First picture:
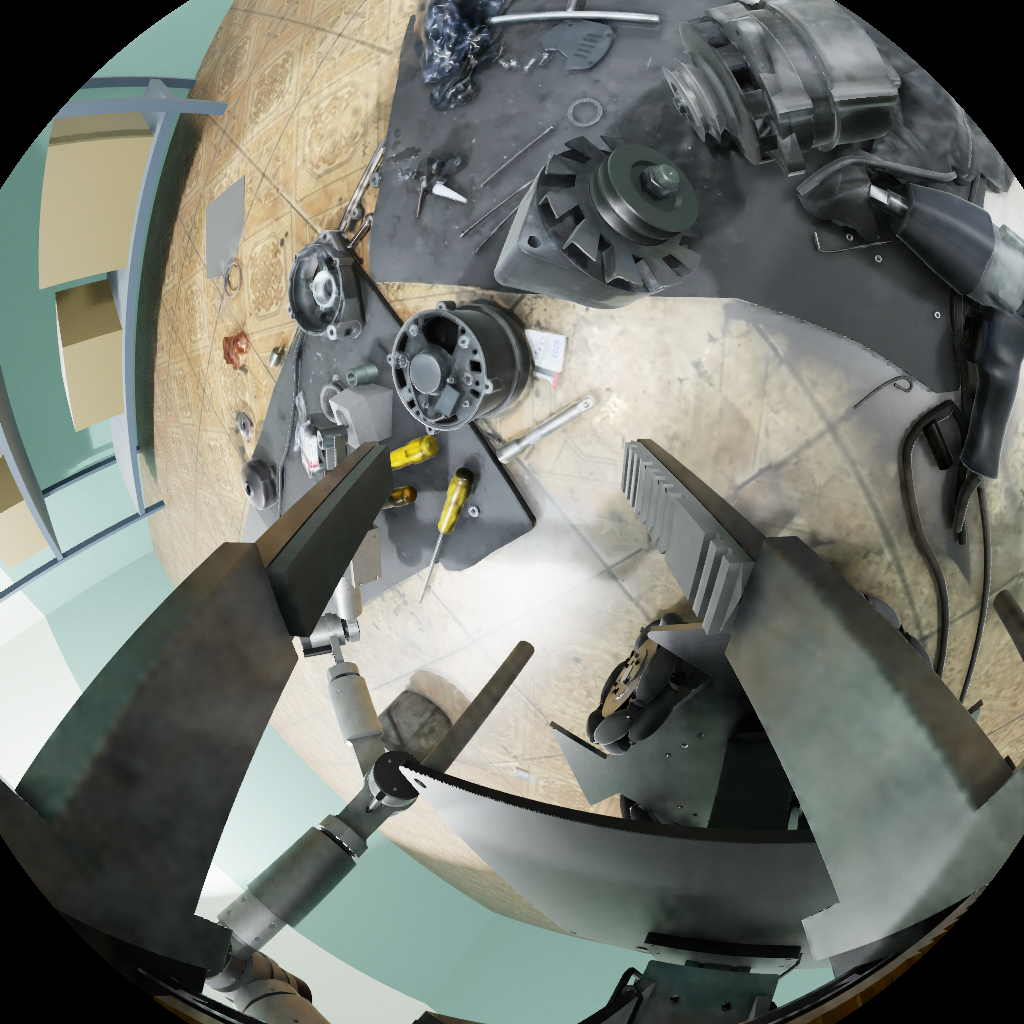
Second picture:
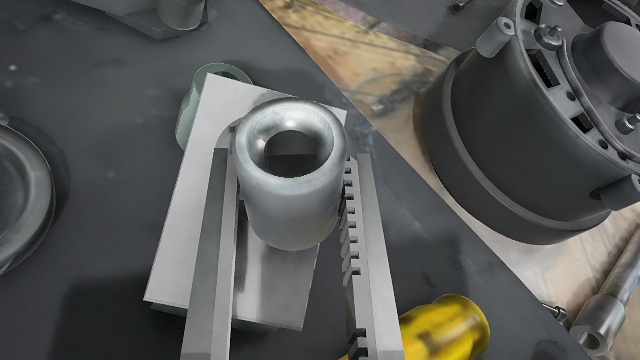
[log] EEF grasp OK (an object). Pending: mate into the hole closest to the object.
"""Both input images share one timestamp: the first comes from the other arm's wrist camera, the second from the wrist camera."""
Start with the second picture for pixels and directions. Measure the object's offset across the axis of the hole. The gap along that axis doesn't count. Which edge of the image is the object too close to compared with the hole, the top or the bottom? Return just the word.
bottom
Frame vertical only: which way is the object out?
Toward the bottom
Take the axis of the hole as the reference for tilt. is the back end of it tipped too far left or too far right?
left
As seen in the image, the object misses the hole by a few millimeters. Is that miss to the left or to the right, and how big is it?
To the right, 9 mm
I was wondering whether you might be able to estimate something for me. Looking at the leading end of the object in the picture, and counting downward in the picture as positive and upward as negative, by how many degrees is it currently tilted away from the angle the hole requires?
+20°
